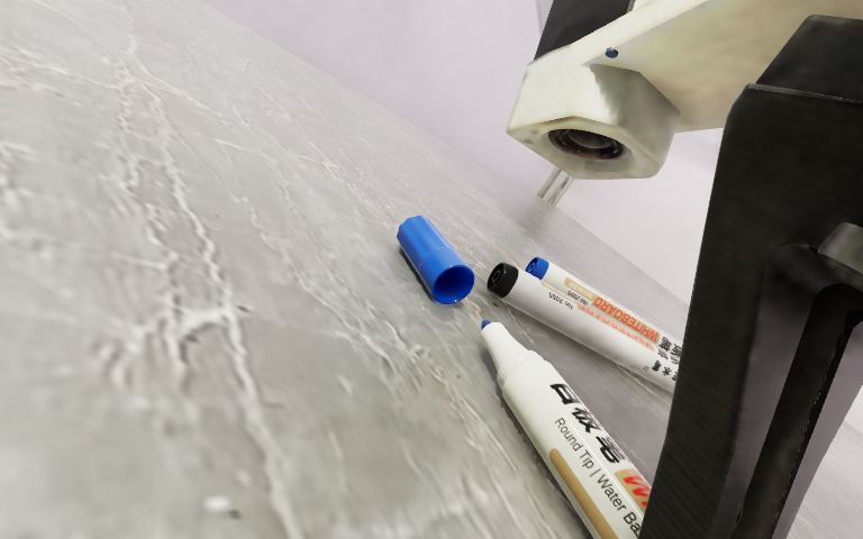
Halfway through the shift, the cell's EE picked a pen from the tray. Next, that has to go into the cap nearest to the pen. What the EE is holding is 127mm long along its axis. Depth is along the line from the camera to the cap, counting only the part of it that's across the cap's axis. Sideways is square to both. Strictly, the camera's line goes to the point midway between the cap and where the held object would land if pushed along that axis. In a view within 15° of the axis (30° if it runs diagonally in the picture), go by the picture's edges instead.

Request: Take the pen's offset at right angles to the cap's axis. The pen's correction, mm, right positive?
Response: -0.8 mm
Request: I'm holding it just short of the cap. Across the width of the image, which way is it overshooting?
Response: To the right.
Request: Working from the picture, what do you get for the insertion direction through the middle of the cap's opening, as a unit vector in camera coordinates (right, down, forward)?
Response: [-0.37, -0.52, 0.77]
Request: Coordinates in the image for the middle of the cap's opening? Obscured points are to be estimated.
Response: [453, 285]
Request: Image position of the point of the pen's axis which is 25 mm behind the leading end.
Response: [530, 385]
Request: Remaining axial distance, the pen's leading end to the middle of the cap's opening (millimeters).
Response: 16.9 mm
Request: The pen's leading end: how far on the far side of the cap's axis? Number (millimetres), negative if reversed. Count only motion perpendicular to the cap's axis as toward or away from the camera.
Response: 1.6
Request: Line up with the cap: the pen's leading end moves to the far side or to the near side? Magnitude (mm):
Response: 1.6 mm to the near side
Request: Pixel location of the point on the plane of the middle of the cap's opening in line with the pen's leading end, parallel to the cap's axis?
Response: [458, 286]
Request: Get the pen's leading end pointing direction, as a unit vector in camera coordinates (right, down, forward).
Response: [-0.35, -0.52, 0.78]
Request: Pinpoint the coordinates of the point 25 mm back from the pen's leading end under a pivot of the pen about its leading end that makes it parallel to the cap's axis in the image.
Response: [531, 385]
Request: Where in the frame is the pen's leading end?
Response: [483, 321]
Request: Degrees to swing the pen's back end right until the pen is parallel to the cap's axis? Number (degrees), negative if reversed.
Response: 1
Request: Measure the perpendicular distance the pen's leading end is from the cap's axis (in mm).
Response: 1.8
